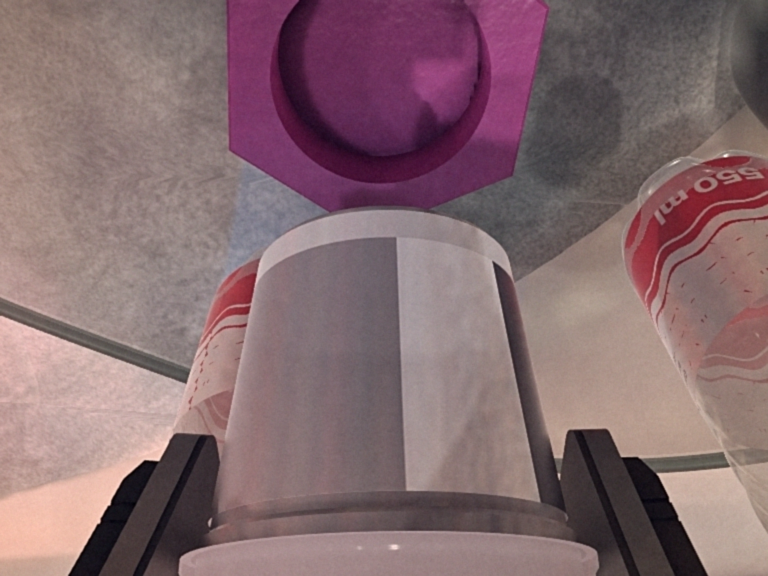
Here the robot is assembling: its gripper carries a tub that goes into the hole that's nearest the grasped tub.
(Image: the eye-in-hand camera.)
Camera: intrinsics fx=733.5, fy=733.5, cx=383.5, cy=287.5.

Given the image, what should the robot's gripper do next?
Swing the tub's back end 29 deg to the near side, pivoting on its leading end. Move the tub 1.62 cm to the near side. Then guide it straight in.
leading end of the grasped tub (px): (384, 270)
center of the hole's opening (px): (380, 83)
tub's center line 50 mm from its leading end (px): (387, 516)
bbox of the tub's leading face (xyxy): [262, 203, 505, 320]
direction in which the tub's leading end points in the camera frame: [-0.01, -0.89, 0.45]
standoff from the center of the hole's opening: 7.11 cm
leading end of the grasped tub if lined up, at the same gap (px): (384, 201)
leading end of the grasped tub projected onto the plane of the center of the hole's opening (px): (381, 138)
